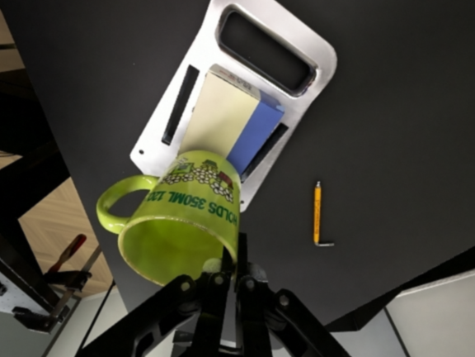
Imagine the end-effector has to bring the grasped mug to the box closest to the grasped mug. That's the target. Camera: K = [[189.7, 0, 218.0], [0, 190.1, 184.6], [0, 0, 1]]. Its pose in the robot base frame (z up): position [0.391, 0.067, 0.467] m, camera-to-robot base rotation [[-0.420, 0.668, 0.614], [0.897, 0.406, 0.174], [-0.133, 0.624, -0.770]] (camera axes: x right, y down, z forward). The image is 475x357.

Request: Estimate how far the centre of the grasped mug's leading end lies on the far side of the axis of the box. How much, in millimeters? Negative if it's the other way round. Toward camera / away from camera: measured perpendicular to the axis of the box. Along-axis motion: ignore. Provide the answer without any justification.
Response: +1.2
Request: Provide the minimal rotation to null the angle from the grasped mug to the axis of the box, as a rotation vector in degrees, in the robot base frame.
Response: [-2, 4, 0]
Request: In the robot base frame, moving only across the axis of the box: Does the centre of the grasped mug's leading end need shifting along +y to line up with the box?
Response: No
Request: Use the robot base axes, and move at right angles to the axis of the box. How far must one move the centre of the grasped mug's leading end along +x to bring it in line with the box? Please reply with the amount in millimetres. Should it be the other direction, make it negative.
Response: -0.7
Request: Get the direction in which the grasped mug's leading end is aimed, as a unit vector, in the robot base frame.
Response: [0.07, 0.03, -1.00]
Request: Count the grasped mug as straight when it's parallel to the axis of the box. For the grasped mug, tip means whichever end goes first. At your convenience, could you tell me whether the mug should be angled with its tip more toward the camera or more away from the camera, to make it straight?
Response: Toward
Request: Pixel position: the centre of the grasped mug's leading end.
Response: (203, 184)
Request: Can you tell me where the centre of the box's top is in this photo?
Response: (202, 178)
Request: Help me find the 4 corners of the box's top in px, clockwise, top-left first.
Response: (208, 66), (286, 111), (198, 235), (152, 217)
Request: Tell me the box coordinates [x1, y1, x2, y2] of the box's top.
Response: [152, 66, 286, 235]
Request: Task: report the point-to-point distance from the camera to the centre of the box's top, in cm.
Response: 21.8 cm
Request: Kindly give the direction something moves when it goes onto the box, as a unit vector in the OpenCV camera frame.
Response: [0.13, -0.62, 0.77]
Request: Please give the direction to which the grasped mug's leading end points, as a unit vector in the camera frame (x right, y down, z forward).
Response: [0.13, -0.56, 0.82]
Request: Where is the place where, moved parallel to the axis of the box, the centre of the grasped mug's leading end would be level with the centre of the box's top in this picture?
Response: (204, 180)
